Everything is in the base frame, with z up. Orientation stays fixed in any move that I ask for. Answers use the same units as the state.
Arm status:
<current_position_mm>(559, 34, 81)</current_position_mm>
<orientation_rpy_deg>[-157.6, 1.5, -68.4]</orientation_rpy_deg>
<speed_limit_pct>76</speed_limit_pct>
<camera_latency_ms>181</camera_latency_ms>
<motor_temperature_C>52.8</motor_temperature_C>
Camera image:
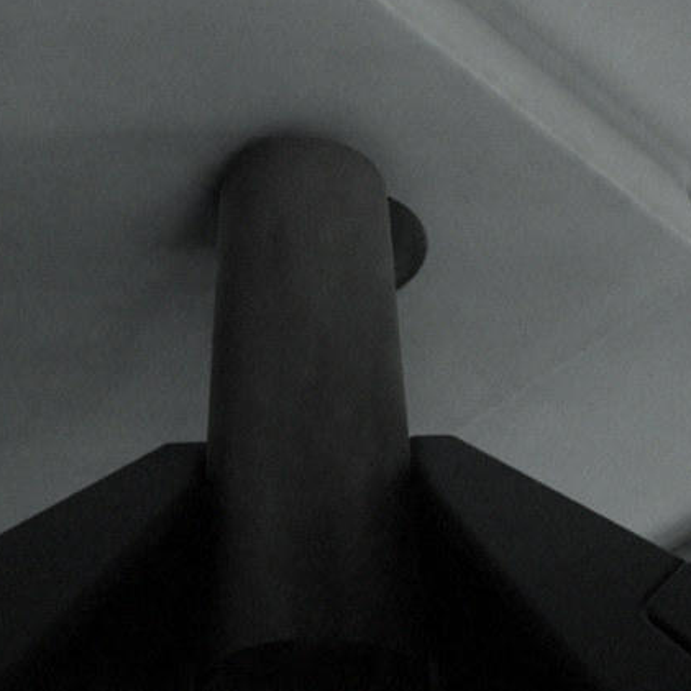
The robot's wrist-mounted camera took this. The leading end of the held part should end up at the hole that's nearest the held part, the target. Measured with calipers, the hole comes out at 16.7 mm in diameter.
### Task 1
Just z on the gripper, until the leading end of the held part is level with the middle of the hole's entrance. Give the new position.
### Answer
(559, 34, 79)
